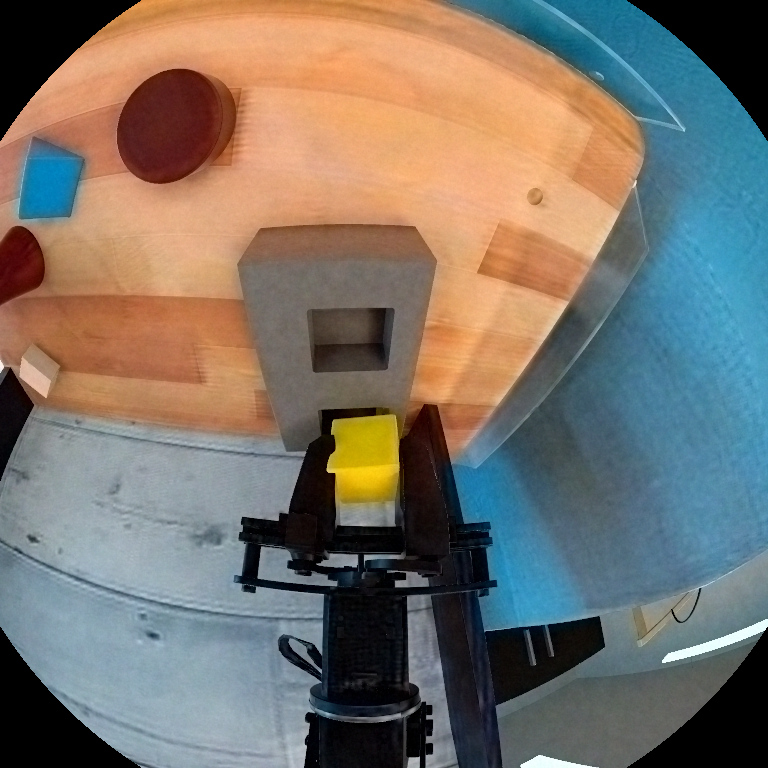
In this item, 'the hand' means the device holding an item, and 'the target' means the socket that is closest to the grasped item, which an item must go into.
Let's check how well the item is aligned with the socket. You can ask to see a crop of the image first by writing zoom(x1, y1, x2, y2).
zoom(260, 360, 440, 540)
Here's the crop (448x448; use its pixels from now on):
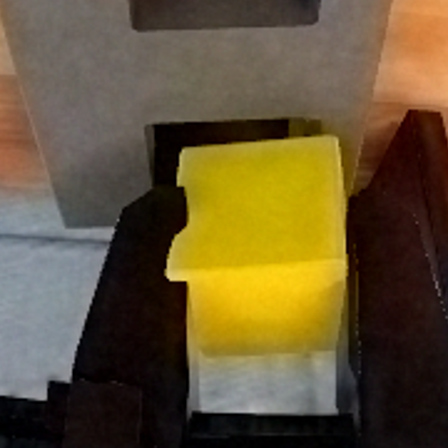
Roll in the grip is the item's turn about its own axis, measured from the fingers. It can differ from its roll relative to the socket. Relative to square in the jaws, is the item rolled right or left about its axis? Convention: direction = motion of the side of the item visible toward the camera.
Left
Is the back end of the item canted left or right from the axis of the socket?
Left
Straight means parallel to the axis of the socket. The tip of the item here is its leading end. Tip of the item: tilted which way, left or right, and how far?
5.8° to the right
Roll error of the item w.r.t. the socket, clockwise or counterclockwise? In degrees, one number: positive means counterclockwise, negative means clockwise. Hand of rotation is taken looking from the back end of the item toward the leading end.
10.2
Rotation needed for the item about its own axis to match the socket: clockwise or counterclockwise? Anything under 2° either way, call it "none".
Clockwise
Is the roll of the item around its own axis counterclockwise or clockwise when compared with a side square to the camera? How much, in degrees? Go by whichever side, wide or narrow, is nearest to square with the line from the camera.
9.0° counterclockwise
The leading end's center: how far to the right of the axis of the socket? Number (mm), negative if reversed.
7.9
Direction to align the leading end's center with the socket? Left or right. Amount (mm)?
7.9 mm left
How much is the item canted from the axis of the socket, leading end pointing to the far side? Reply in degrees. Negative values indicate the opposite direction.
7.4
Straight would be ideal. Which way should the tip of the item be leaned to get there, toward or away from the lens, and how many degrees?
Toward the lens, 7.4°
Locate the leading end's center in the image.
[269, 190]
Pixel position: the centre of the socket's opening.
[225, 167]
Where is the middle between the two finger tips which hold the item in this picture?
[269, 216]
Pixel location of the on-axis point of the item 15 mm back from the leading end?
[267, 254]
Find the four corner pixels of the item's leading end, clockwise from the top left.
[179, 145], [337, 131], [348, 228], [210, 239]
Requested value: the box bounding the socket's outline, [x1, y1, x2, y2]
[143, 117, 306, 211]
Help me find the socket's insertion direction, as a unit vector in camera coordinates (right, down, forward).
[-0.12, -0.73, 0.67]
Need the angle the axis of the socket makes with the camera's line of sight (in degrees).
55.0
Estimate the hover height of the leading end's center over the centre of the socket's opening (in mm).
5.5
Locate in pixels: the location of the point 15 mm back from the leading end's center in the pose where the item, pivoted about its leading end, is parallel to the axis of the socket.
[276, 259]
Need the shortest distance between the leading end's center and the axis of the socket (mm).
7.9
